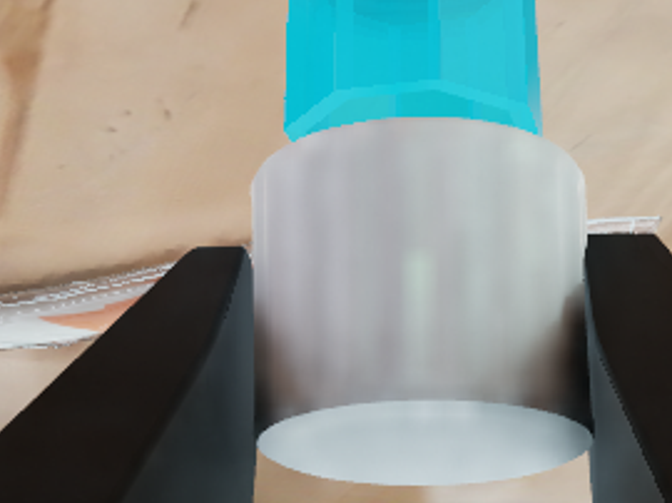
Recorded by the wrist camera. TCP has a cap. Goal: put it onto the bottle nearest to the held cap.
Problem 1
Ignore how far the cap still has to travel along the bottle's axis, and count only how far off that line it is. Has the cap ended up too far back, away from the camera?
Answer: Yes
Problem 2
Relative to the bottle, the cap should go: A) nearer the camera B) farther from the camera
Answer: A
